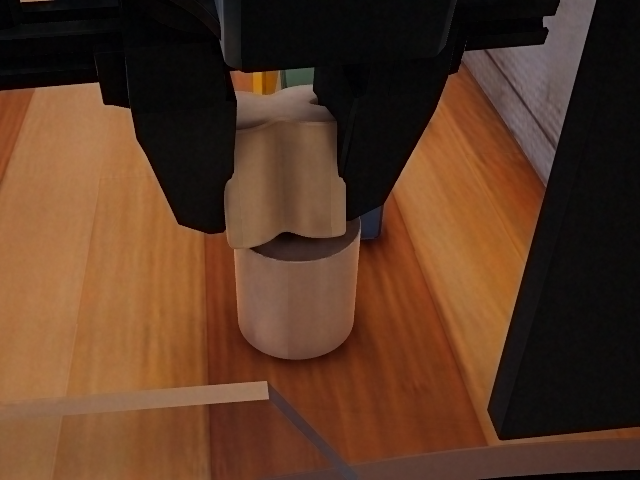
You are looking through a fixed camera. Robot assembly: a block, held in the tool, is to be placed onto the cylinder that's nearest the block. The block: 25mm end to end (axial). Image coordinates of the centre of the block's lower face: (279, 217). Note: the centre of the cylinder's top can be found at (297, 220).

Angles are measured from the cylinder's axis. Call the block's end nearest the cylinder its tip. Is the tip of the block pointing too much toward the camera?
Yes

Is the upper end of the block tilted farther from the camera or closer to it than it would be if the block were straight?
farther

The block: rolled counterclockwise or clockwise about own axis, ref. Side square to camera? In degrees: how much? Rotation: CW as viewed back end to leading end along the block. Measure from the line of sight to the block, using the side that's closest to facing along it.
counterclockwise, 9°

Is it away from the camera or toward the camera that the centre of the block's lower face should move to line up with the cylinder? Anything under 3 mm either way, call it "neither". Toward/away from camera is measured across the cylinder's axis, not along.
away

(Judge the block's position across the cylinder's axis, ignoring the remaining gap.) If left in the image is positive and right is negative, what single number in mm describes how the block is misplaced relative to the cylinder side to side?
+3.9 mm

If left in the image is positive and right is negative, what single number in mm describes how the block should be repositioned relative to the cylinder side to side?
-3.9 mm

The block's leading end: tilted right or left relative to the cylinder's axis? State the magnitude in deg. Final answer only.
right, 2°
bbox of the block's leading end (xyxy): [216, 188, 349, 251]
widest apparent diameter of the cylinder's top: 128 px
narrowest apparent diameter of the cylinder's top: 77 px
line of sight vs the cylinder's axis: 53°
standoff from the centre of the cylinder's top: 3.8 mm
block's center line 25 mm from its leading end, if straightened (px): (279, 114)
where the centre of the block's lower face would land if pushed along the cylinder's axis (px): (279, 231)
